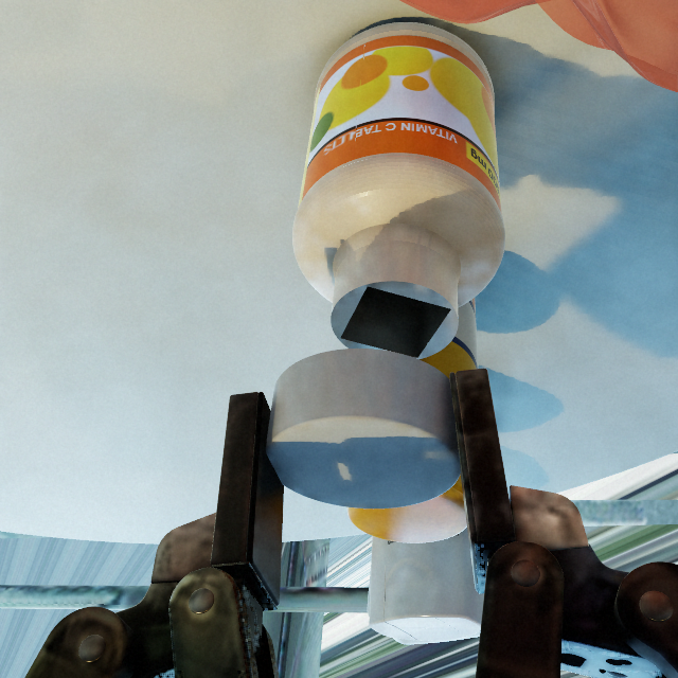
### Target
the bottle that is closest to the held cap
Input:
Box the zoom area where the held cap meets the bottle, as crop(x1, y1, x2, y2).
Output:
crop(140, 150, 500, 510)
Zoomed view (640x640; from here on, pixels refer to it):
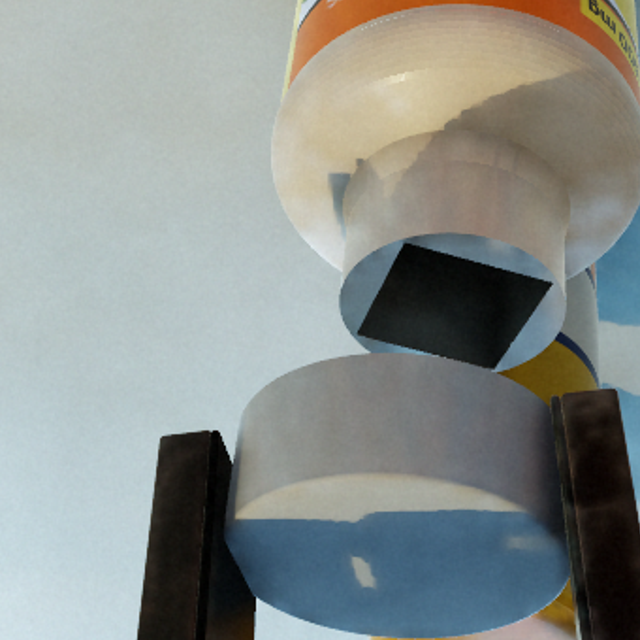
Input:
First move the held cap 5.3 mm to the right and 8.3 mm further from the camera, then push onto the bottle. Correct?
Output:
Yes. It's already straight, so go ahead.
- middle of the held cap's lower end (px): (401, 449)
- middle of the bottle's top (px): (451, 309)
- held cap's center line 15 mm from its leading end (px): (394, 563)
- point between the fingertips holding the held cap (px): (393, 453)
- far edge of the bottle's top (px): (446, 377)
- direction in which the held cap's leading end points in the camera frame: [0.07, -0.80, 0.59]
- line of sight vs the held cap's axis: 58°
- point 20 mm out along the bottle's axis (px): (446, 431)
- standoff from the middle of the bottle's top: 28.7 mm
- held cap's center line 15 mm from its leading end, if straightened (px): (394, 561)
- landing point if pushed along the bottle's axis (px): (414, 267)
